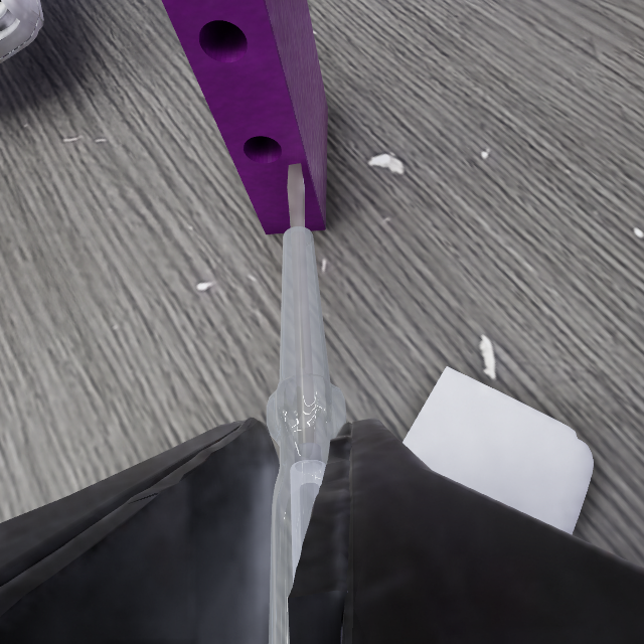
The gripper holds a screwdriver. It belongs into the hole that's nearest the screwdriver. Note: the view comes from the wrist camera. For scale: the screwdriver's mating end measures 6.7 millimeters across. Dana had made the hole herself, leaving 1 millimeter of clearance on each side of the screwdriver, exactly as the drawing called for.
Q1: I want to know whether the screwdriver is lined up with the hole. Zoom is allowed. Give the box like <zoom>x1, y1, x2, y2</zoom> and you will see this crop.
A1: <zoom>170, 120, 360, 310</zoom>
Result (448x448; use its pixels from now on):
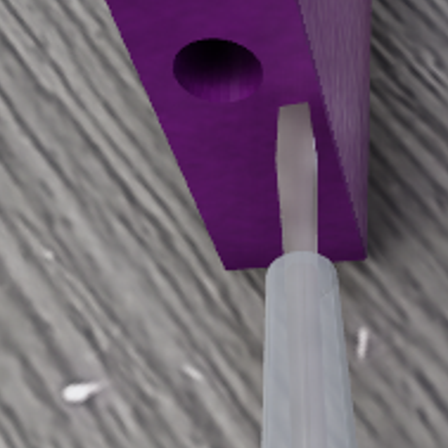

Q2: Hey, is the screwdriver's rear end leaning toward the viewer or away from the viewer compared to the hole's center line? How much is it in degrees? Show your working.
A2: If it were straight, the screwdriver would be seen about 49° from end-on
It's seen about 37° from end-on
Its rear end leans 49 - 37 = 12° toward the viewer, so its leading end points away from the viewer
Answer: toward, 12°

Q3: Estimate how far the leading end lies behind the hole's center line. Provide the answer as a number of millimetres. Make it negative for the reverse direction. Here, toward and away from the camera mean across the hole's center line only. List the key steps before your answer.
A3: Leading end at (293, 106), hole at (218, 71)
Gap along the axis ≈ 0.9 mm
Pushed straight in, it lands at (294, 99)
Its miss has a component of 20.8 px away from the viewer
Scale that way ≈ 7.2 px/mm
Offset = 20.8 / 7.2 = 2.9 mm
Answer: 2.9

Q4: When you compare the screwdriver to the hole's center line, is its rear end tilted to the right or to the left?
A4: right

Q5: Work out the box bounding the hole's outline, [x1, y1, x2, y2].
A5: [172, 38, 263, 102]

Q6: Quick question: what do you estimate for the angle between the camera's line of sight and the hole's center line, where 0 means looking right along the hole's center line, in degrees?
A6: 48°

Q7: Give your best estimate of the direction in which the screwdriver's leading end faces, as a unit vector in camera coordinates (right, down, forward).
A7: [-0.06, -0.80, 0.60]

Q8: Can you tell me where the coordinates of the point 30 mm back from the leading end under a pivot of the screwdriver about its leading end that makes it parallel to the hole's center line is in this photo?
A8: (280, 376)

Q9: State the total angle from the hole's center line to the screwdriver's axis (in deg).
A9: 12°
